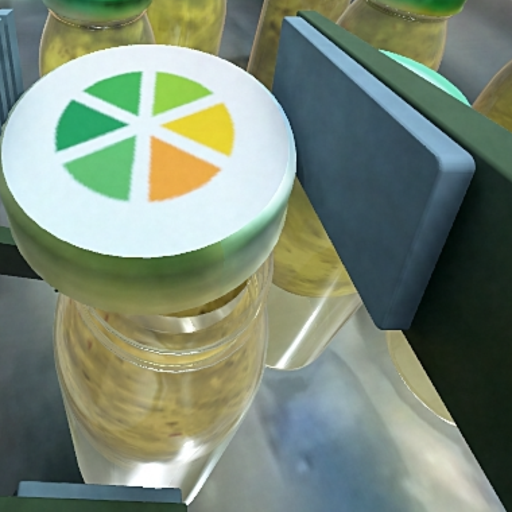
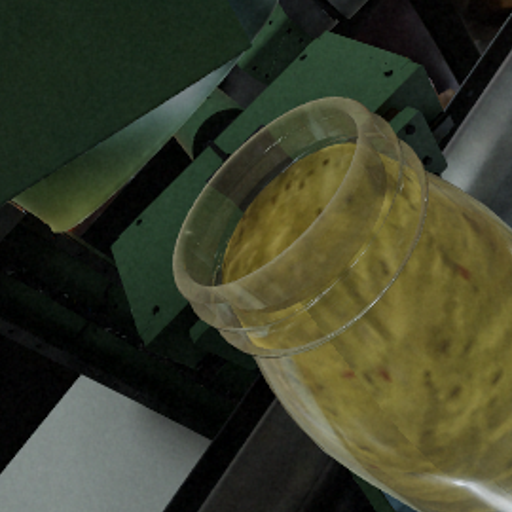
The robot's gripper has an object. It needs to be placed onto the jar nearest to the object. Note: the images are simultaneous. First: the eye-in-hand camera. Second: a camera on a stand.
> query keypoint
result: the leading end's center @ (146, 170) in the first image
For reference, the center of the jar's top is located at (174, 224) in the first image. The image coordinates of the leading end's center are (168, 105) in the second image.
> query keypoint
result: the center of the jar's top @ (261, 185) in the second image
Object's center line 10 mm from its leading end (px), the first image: (145, 135)
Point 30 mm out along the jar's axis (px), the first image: (189, 127)
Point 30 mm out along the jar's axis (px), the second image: (123, 54)
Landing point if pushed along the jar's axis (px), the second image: (245, 177)
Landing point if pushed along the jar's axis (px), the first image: (142, 228)

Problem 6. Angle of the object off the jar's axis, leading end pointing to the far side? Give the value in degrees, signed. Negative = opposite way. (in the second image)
-4

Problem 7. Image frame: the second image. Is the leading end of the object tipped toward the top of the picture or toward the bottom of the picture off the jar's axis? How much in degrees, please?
Up, 2 degrees

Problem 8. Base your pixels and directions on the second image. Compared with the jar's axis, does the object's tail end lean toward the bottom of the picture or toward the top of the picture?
Down

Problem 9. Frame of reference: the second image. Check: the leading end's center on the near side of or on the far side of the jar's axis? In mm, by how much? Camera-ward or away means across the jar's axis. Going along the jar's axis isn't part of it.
Far side, 7.1 mm

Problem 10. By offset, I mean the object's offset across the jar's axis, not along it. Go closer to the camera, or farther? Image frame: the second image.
Closer.
